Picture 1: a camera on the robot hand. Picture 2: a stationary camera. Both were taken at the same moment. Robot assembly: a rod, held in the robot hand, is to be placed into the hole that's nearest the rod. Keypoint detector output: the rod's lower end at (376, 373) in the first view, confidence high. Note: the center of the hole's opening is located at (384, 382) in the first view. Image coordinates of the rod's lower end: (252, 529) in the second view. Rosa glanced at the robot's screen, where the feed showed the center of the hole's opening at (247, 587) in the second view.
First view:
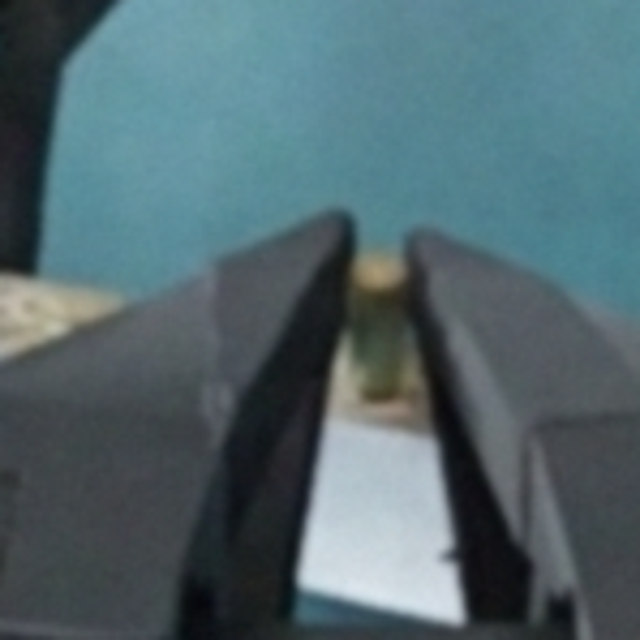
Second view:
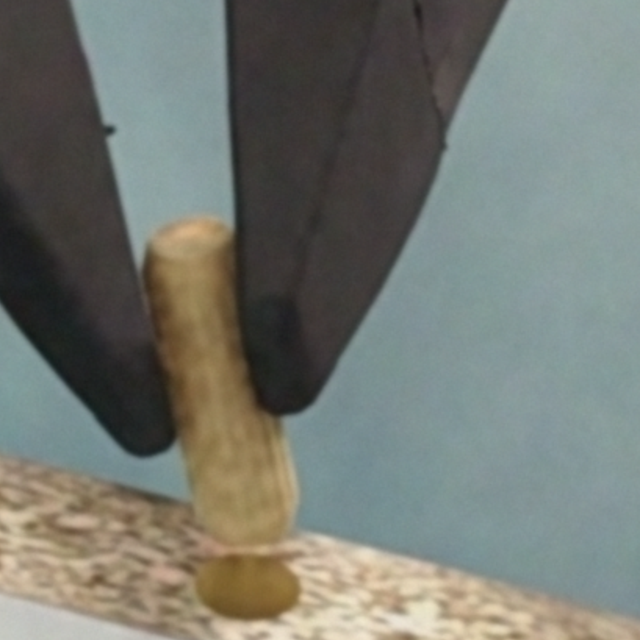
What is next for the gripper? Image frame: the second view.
Swing the rod's tail end 15 degrees right and 9 degrees to the near side, pivoting on its leading end. Shift the rod 1.8 mm to the near side. Then push it straight in.
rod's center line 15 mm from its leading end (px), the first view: (378, 312)
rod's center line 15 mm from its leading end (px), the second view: (213, 354)
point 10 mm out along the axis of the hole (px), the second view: (257, 485)
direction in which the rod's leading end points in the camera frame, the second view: [0.22, 0.84, 0.50]
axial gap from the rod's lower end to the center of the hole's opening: 4.2 mm
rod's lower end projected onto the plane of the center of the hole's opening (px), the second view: (248, 571)
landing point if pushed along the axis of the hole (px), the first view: (383, 393)
